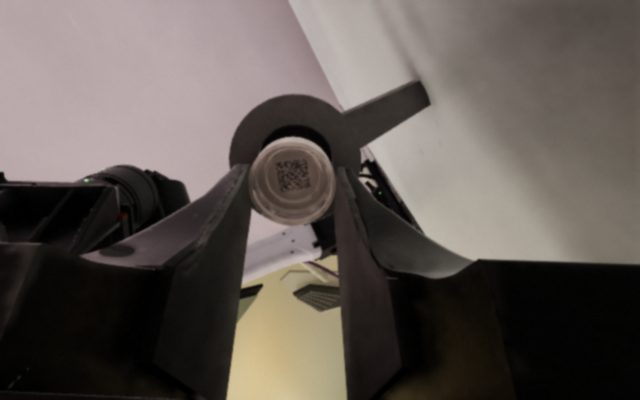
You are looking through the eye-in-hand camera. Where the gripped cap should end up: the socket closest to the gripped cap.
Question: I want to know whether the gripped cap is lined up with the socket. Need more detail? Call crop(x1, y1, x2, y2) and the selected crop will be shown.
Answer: crop(230, 110, 380, 260)
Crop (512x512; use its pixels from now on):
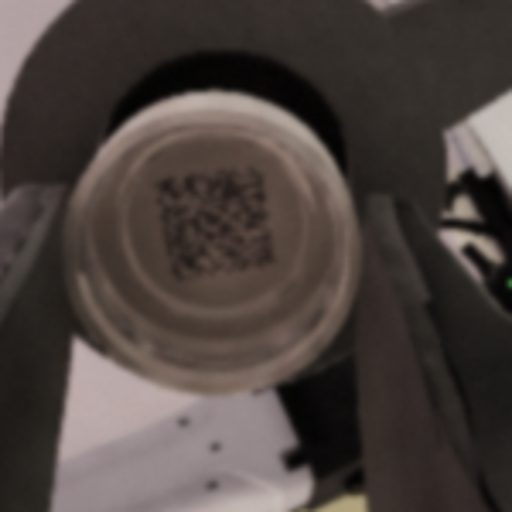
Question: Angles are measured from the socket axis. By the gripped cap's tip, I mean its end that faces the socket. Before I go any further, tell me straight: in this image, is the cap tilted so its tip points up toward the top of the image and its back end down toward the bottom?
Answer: Yes
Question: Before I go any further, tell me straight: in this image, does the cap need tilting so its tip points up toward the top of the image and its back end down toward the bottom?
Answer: No
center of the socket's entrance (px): [223, 179]
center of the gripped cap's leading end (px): [216, 221]
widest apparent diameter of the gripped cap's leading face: 265 px
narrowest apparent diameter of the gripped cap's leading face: 254 px
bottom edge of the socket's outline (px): [225, 303]
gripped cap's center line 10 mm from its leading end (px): [213, 246]
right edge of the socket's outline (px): [352, 178]
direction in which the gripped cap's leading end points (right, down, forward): [-0.03, -0.32, 0.95]
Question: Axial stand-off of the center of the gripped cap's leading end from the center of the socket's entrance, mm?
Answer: Hard to tell when looking along the axis: probably 8 to 27 mm. A side view would settle it.
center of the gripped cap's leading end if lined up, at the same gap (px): [219, 219]
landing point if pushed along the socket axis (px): [220, 180]
